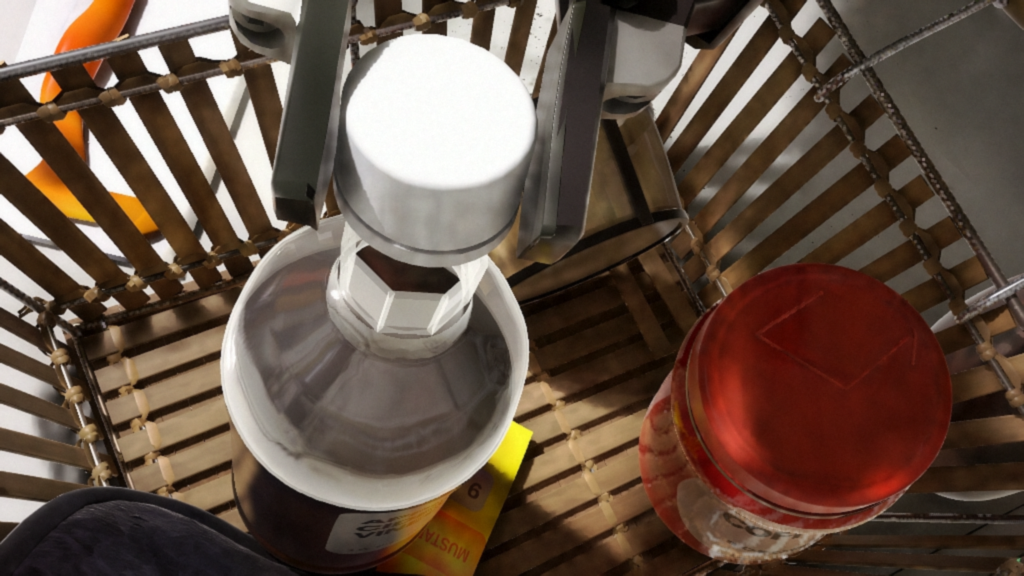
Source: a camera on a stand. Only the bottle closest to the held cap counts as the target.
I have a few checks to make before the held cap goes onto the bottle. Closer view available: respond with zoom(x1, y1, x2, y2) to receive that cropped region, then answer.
zoom(290, 30, 610, 350)
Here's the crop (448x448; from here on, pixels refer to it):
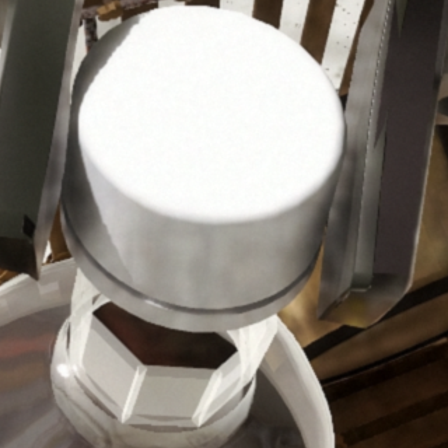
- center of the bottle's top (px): (181, 287)
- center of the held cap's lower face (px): (191, 220)
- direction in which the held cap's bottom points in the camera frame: [-0.22, 0.52, 0.82]
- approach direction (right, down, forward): [-0.23, 0.39, 0.89]
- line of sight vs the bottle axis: 27°
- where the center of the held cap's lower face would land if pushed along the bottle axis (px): (174, 269)
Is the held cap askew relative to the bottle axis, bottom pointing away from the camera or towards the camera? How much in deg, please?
8° towards
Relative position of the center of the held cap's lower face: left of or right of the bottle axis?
left
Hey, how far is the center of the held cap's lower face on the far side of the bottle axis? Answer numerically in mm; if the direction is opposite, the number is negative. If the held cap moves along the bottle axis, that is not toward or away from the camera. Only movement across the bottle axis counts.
2.2
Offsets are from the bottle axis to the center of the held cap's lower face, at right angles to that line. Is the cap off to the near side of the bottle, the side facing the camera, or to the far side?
far
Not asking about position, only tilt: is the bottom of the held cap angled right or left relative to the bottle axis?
right
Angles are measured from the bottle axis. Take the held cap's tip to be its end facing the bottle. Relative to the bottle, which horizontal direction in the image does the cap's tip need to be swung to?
Left
